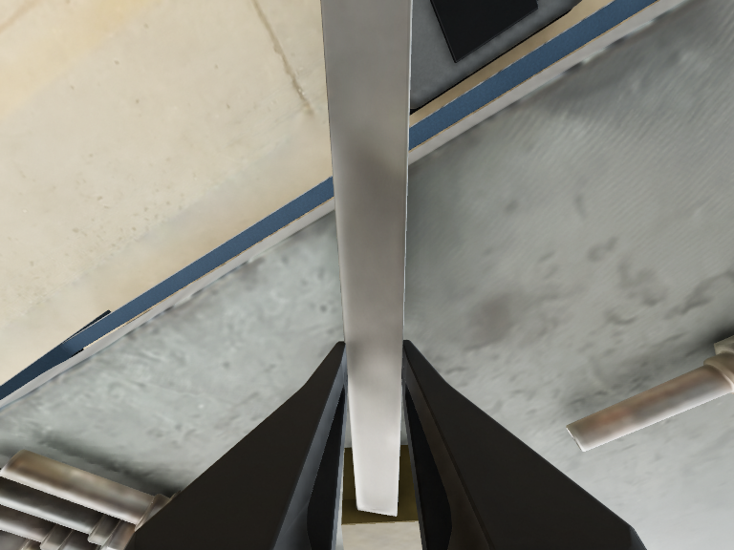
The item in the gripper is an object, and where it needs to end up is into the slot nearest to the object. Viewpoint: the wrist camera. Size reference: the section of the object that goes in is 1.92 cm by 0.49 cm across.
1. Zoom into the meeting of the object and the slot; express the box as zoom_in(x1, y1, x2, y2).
zoom_in(310, 390, 450, 530)
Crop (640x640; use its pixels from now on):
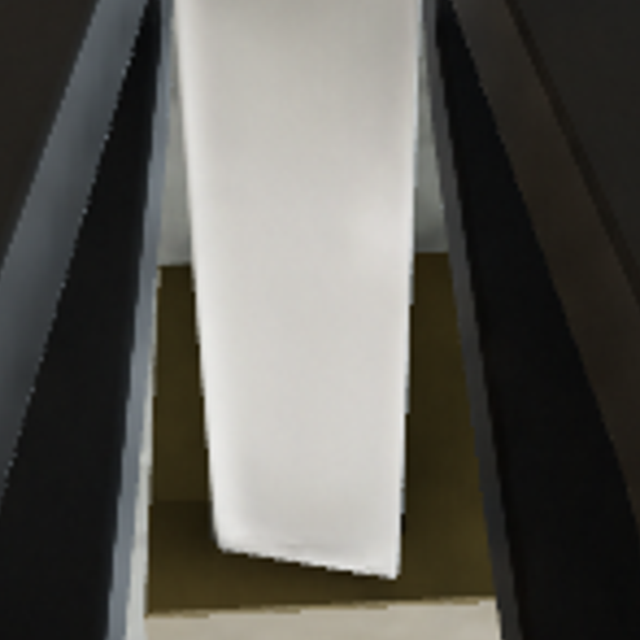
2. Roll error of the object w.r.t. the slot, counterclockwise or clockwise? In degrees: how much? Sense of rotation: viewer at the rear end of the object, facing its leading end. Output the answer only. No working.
11 degrees clockwise
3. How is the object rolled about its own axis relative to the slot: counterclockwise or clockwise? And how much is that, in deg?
11 degrees clockwise
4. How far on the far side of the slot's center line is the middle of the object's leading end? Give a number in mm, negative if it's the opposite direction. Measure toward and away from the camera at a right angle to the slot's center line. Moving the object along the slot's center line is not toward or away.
-3
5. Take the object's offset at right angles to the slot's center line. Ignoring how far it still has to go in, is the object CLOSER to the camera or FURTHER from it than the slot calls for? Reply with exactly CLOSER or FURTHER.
CLOSER
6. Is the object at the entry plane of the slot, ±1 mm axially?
Yes
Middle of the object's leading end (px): [308, 540]
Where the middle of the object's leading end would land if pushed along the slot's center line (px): [308, 540]
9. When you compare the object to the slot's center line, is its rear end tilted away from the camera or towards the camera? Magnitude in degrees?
0 degrees
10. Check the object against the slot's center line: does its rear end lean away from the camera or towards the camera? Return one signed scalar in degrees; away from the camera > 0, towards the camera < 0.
0
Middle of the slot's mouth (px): [307, 504]
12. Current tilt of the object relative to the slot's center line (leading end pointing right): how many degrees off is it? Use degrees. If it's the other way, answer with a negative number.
0
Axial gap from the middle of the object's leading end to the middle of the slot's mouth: 0 mm
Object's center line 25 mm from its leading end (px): [305, 388]
